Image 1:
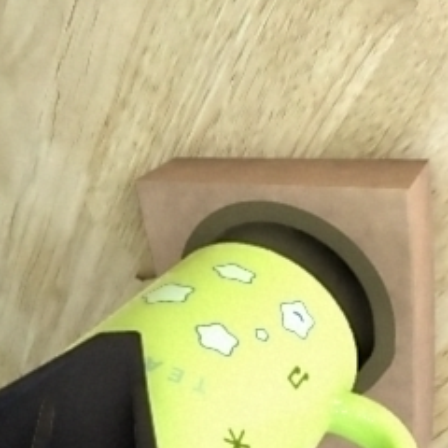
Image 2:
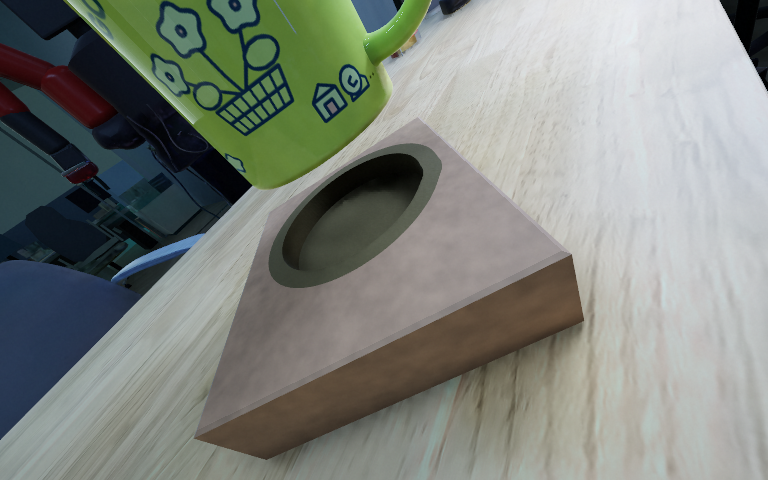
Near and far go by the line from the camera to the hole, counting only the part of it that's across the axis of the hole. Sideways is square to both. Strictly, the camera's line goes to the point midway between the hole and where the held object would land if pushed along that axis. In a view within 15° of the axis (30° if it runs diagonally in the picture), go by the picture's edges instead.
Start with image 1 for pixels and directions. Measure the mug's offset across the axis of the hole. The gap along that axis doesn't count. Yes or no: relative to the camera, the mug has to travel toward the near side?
No
